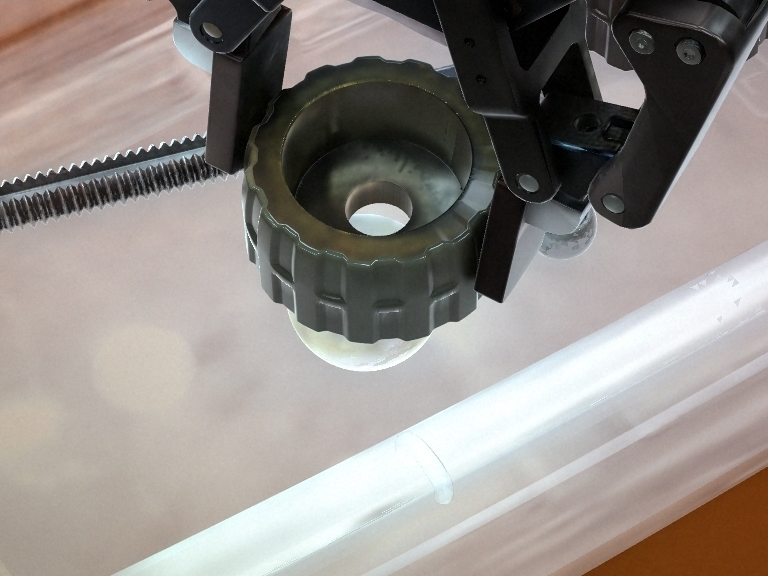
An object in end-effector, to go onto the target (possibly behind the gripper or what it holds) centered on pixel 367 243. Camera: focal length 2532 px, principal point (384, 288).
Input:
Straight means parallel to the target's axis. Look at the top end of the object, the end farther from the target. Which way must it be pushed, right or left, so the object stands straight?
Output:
Right

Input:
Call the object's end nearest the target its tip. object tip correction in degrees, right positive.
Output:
-3

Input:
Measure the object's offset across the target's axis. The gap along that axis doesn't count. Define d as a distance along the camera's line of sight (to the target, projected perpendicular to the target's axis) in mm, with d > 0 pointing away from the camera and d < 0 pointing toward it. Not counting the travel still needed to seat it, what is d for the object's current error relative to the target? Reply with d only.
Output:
0.6

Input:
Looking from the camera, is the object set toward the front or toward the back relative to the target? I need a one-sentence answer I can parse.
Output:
It is set toward the back.

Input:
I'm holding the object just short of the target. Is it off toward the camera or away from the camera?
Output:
It's off away from the camera.

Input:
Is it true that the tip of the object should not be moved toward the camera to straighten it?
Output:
No

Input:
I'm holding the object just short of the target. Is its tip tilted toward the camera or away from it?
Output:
Away from the camera.

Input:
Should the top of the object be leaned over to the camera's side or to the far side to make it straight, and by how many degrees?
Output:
To the far side, 6 degrees.

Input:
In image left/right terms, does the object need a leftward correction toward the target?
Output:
Yes

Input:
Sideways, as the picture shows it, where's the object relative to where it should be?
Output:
Too far right

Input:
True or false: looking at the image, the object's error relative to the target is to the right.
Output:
True
